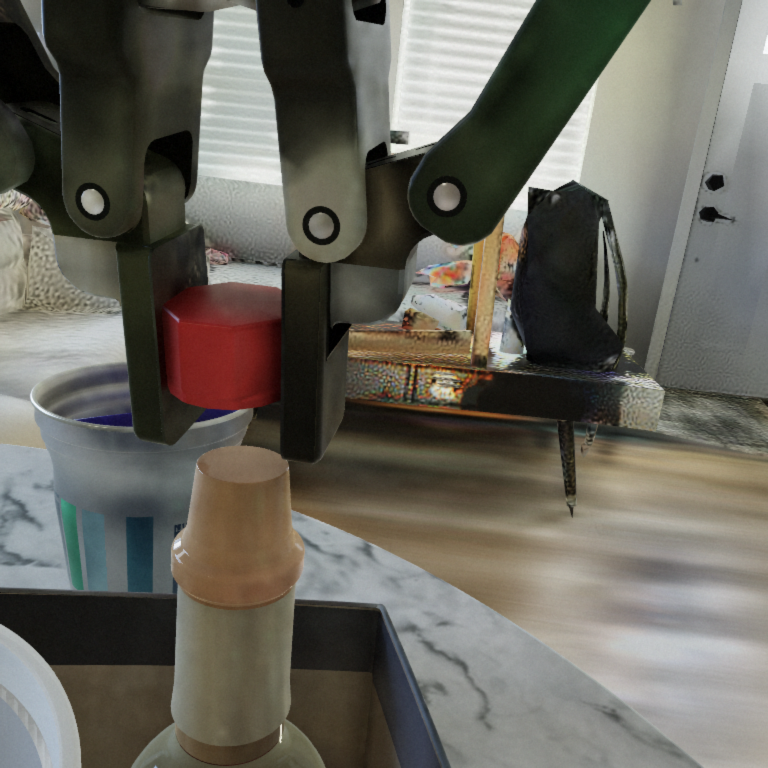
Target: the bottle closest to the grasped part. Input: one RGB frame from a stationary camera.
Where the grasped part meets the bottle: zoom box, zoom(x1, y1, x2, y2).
zoom(100, 270, 370, 540)
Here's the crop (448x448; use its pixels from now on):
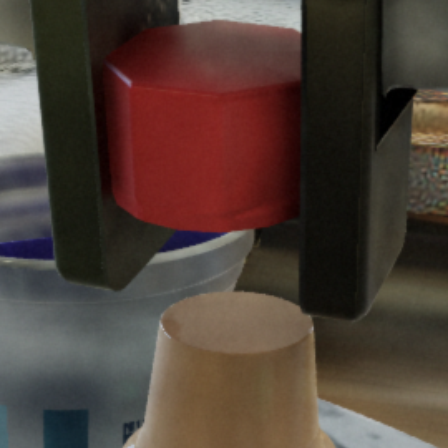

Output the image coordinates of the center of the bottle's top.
(237, 320)

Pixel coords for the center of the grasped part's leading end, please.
(222, 183)

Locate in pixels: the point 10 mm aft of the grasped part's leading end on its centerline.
(220, 98)

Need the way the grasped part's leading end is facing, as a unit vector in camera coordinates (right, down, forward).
[-0.06, 0.91, 0.42]

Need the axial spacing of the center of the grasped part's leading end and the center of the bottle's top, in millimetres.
17.3

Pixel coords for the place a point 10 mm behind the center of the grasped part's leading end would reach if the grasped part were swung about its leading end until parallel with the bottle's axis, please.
(226, 95)

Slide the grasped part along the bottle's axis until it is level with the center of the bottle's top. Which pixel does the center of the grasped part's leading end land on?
(216, 326)

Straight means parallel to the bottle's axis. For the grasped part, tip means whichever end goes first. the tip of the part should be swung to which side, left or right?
left

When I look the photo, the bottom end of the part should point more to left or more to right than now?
left

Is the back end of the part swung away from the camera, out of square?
No

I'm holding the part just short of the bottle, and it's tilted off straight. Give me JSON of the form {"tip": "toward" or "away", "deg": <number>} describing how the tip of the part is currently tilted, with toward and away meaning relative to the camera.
{"tip": "away", "deg": 7}

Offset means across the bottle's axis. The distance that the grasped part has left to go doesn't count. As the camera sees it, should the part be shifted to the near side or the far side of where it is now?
the far side

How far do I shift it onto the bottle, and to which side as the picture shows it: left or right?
2.4 mm to the right

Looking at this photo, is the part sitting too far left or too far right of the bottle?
It's sitting too far left.
